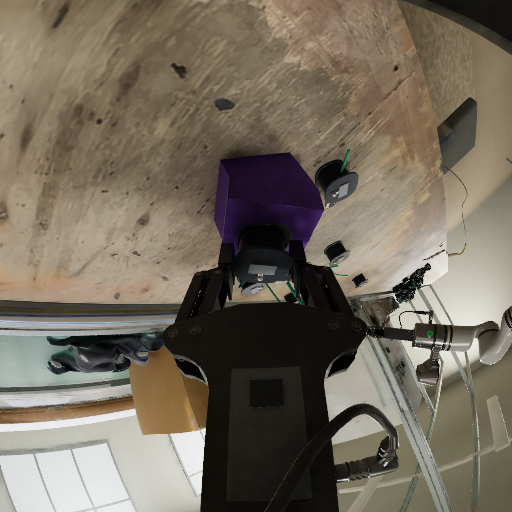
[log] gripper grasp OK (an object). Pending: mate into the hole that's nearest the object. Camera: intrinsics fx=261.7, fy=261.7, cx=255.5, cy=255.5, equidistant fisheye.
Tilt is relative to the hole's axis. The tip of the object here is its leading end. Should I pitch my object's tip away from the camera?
No.
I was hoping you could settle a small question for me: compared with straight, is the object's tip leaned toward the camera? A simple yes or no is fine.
No
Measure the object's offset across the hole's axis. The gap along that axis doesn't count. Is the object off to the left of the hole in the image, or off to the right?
It's off to the left.
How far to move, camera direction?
2.0 mm away from the camera.
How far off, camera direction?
2.0 mm too close to the camera.
